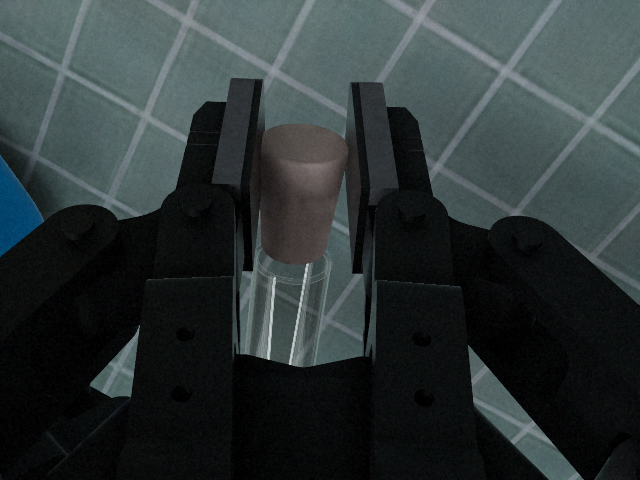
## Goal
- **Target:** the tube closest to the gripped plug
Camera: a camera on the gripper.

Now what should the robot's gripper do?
Tilt the gripped plug's rear end 2.8 deg away from the viewer, pivoting on its leading end. Shift the gripped plug 2 mm away from the viewer. Then slide it straight in.
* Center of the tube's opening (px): (292,257)
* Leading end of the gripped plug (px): (293,246)
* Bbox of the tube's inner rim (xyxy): [258, 239, 327, 277]
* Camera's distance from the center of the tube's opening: 17.1 cm
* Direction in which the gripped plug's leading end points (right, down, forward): [-0.11, 0.82, 0.57]
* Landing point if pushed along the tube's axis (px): (291,261)
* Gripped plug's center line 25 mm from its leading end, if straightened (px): (305,150)
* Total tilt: 2.9 deg
